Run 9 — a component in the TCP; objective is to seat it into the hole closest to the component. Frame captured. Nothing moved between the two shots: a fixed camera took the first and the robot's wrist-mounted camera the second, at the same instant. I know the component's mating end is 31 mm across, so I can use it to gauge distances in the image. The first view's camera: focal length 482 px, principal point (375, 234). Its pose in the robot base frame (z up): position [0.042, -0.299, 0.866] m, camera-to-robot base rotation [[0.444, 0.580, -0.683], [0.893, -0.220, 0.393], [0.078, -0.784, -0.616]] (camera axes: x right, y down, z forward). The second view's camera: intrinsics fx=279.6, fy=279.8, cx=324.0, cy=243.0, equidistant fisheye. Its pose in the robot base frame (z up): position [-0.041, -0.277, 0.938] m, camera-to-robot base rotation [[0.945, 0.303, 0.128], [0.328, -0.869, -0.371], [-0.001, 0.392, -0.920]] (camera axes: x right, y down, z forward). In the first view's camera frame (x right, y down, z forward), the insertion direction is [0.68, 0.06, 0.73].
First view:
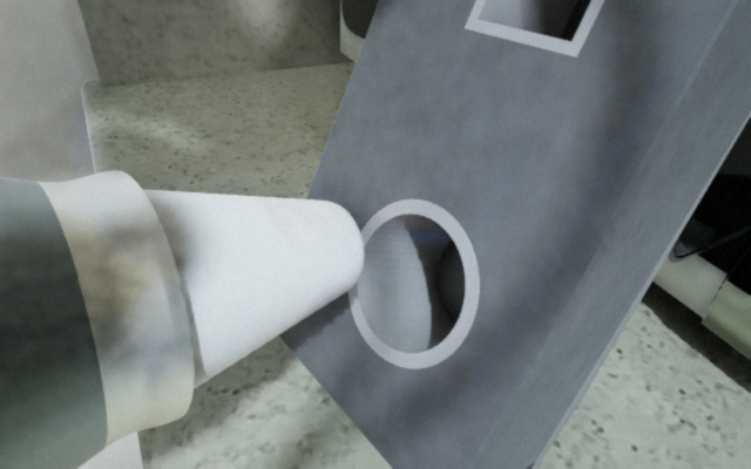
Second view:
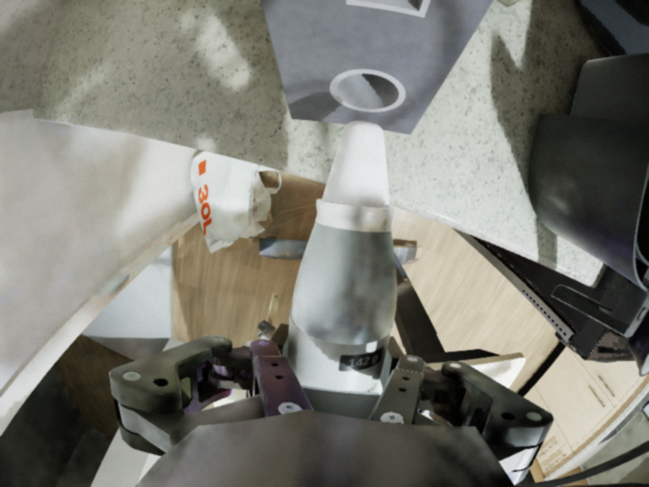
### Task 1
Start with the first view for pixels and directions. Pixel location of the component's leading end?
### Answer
(342, 244)
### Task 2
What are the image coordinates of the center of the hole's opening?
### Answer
(405, 282)
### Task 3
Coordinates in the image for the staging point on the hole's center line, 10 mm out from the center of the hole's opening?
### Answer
(377, 283)
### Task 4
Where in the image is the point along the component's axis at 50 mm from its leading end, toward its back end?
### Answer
(42, 322)
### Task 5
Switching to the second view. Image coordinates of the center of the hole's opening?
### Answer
(367, 92)
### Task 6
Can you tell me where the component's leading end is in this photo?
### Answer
(364, 123)
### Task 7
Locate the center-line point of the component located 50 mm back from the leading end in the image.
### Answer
(352, 229)
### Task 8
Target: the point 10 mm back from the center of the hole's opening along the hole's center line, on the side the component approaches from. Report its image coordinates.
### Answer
(366, 108)
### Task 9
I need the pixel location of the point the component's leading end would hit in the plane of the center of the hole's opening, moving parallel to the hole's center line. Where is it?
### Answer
(368, 83)
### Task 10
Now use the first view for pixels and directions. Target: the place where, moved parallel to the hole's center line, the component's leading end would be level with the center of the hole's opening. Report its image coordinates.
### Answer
(418, 248)
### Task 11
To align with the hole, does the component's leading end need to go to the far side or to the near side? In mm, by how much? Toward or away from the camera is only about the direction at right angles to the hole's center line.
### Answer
Far side, 3.7 mm
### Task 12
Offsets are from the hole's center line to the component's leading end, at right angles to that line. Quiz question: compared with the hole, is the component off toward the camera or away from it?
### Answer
Toward it
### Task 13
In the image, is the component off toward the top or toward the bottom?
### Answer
Top
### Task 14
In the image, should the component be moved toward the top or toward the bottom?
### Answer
Bottom
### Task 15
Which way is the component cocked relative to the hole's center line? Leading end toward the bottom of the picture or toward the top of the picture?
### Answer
Up
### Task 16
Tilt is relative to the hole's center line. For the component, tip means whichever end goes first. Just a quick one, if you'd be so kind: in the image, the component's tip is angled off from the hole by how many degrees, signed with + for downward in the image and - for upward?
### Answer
-14°
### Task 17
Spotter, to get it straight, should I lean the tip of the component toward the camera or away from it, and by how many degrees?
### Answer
Away from the camera, 7°
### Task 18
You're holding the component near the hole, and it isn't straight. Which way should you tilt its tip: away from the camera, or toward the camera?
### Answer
away
